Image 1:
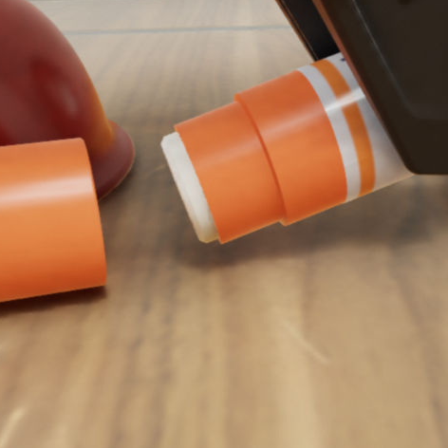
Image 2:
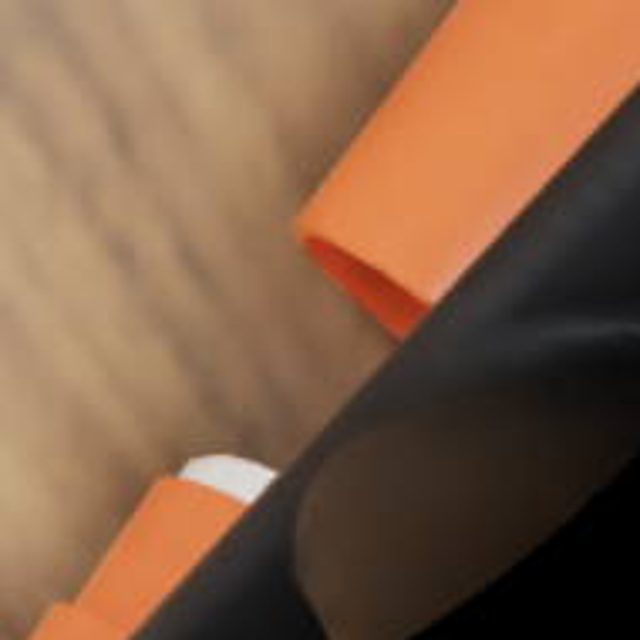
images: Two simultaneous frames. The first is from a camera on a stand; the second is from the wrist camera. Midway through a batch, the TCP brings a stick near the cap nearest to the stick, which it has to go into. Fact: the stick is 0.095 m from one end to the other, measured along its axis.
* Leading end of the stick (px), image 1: (180, 192)
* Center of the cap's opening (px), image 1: (93, 212)
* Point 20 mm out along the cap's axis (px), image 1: (203, 197)
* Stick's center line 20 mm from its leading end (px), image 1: (280, 153)
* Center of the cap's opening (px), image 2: (428, 334)
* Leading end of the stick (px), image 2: (303, 527)
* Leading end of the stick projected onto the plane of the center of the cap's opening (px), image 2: (448, 350)
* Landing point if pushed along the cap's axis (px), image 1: (91, 204)

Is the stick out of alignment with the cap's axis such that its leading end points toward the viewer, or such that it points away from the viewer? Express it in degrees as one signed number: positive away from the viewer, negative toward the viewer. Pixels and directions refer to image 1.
+10

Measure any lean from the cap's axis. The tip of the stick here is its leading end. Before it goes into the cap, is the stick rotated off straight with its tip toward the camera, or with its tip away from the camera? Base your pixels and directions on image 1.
It's rotated with its tip away from the camera.

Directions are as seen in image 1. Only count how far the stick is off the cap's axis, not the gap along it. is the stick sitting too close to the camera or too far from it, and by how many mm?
too far from the camera, 1.2 mm

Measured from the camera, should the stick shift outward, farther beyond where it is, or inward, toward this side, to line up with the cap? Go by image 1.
Inward

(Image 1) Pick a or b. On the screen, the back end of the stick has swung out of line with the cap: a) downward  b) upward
b

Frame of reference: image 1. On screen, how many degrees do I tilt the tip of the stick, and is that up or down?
14°, up

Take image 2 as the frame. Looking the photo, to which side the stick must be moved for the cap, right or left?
Left

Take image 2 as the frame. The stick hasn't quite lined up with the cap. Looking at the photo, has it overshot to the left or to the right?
It has overshot to the right.

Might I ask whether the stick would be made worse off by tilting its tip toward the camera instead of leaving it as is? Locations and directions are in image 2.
No

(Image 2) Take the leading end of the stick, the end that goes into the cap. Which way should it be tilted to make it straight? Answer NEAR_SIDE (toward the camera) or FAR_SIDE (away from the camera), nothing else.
NEAR_SIDE
